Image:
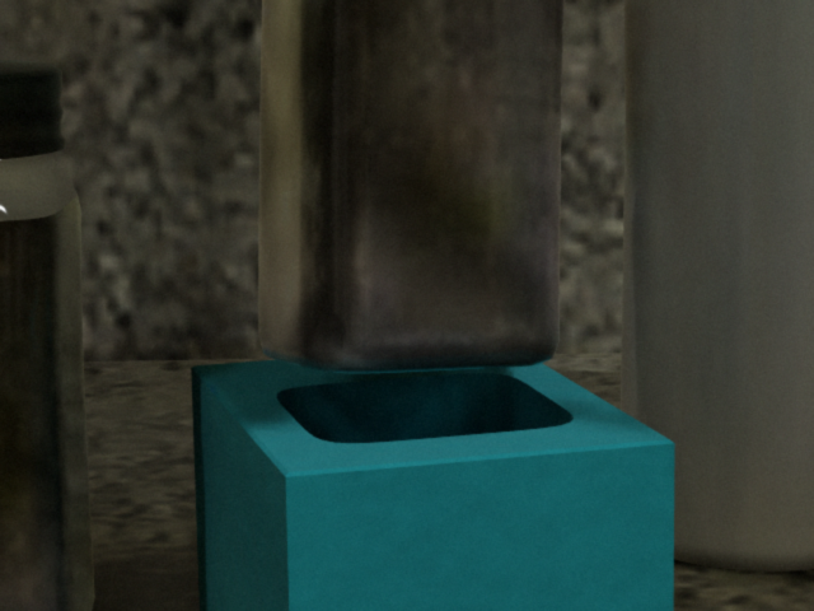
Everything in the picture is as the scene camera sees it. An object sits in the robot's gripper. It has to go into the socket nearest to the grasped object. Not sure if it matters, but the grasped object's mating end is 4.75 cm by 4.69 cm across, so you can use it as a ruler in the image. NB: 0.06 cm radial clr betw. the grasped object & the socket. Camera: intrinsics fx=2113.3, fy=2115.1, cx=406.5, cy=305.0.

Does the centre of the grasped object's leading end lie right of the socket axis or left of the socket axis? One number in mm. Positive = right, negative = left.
-2.6
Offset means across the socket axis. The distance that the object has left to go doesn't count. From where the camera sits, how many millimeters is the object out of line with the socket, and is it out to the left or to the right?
2.6 mm, to the left
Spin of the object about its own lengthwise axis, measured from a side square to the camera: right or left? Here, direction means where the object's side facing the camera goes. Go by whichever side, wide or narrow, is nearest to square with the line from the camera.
right
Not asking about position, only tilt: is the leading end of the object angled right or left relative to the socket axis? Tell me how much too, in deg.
0°
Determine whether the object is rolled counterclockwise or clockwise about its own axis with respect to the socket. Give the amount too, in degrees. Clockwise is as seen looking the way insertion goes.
8° counterclockwise
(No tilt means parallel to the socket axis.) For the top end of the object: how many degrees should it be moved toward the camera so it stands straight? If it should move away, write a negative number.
+7°
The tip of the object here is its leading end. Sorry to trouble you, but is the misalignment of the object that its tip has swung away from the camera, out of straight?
No
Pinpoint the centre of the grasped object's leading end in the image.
(405, 361)
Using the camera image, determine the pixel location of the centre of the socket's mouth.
(420, 405)
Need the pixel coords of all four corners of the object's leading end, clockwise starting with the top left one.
(248, 358), (466, 349), (572, 365), (334, 376)
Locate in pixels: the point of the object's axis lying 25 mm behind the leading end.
(404, 225)
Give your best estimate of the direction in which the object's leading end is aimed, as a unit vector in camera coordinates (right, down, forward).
[0.01, 1.00, 0.05]
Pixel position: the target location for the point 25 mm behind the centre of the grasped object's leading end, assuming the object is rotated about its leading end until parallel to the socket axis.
(403, 227)
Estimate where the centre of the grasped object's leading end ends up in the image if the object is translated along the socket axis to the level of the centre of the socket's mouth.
(406, 405)
